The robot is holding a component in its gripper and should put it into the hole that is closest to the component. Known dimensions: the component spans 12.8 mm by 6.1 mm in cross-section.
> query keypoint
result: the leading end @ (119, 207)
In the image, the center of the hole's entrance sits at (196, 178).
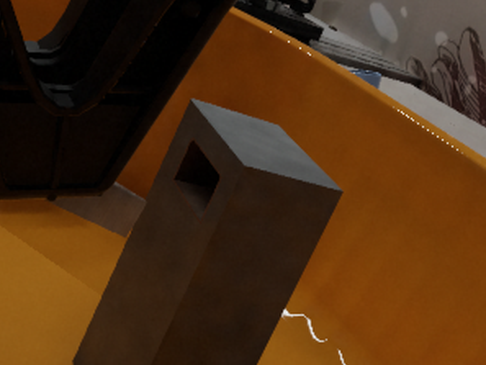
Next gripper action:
Tilt the component's back end 13° toward the bottom of the picture and 8° to the far side, pivoting on its leading end. Turn it 15° clockwise, as seen from its back end. Shift the component 7 mm toward the top of the picture and 5 mm to the far side. Then guide it straight in.
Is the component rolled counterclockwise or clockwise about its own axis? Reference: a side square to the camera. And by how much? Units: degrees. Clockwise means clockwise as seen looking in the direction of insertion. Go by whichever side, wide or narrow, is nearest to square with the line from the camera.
Clockwise, 4°
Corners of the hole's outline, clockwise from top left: (192, 138), (220, 176), (200, 221), (173, 179)
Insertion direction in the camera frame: [0.77, 0.26, 0.59]
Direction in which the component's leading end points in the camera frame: [0.61, 0.47, 0.64]
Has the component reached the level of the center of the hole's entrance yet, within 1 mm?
No
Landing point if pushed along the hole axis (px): (199, 224)
